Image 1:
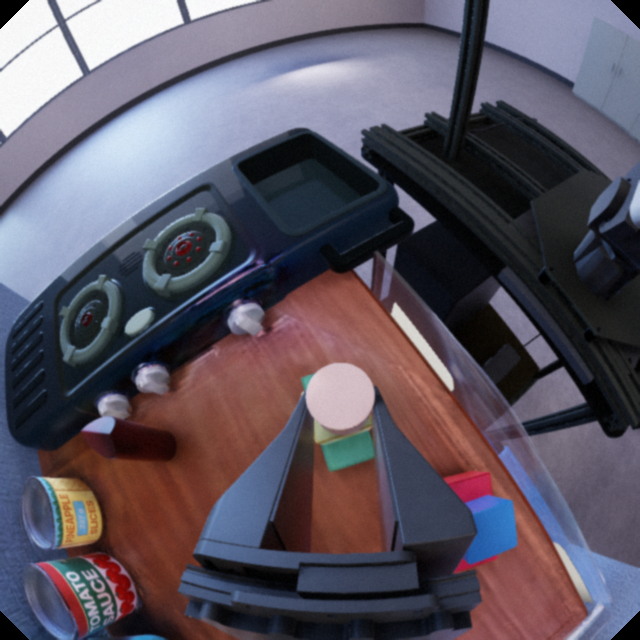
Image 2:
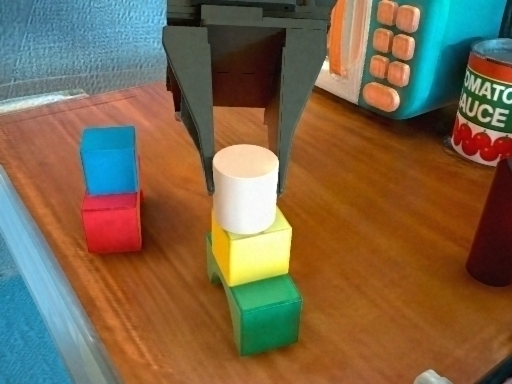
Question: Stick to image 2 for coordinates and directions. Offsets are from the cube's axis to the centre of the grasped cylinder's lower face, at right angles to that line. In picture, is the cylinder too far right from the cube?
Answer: No
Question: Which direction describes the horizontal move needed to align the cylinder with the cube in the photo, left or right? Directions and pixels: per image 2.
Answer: Right
